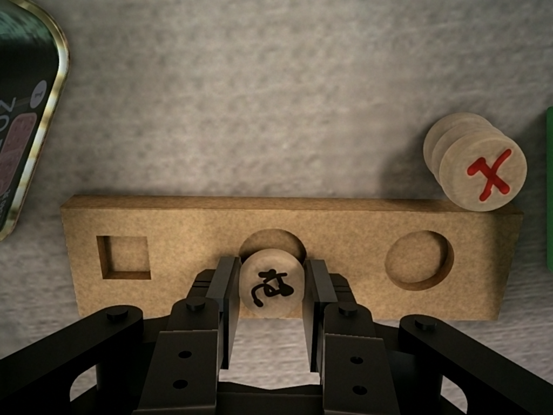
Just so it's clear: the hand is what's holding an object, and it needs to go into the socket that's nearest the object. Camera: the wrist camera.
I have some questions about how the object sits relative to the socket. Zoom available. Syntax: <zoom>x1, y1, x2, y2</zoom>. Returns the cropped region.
<zoom>190, 180, 350, 340</zoom>
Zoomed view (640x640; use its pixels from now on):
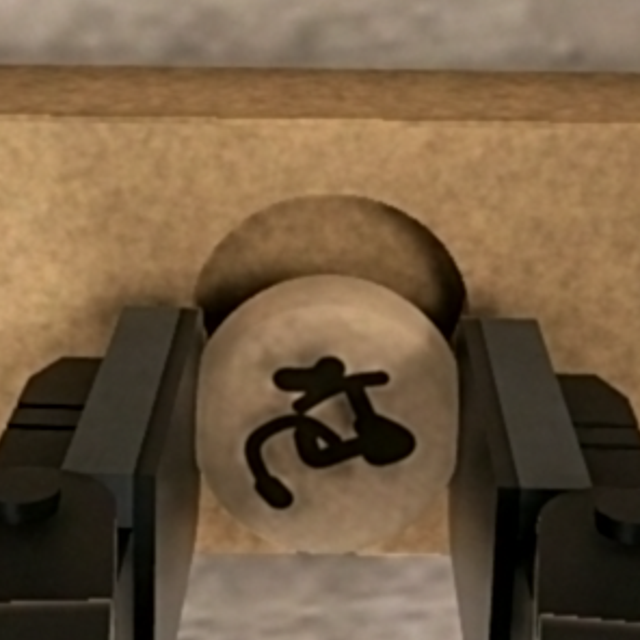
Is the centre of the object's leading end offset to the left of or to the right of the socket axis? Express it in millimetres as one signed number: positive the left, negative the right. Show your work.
Leading end at (327, 391), socket at (330, 319)
Gap along the axis ≈ 1.7 mm
Pushed straight in, it lands at (327, 381)
Its miss has a component of 2.8 px to the left
Scale that way ≈ 10.79 px/mm
Offset = 2.8 / 10.79 = 0.3 mm
=> 0.3
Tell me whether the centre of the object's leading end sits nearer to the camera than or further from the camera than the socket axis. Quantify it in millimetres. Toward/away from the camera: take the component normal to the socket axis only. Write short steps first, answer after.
Leading end at (327, 391), socket at (330, 319)
Gap along the axis ≈ 1.7 mm
Pushed straight in, it lands at (327, 381)
Its miss has a component of 61.8 px further from the camera
Scale that way ≈ 9.42 px/mm
Offset = 61.8 / 9.42 = 6.6 mm
=> further, 6.6 mm
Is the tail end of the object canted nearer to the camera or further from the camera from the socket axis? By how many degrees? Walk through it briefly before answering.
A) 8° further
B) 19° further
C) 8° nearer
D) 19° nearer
If it were straight, the object would be seen about 31° from end-on
It's seen about 23° from end-on
Its tail end leans 31 - 23 = 8° nearer to the camera, so its leading end points further from the camera
=> C
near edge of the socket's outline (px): (330, 193)
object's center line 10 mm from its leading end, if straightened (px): (327, 451)
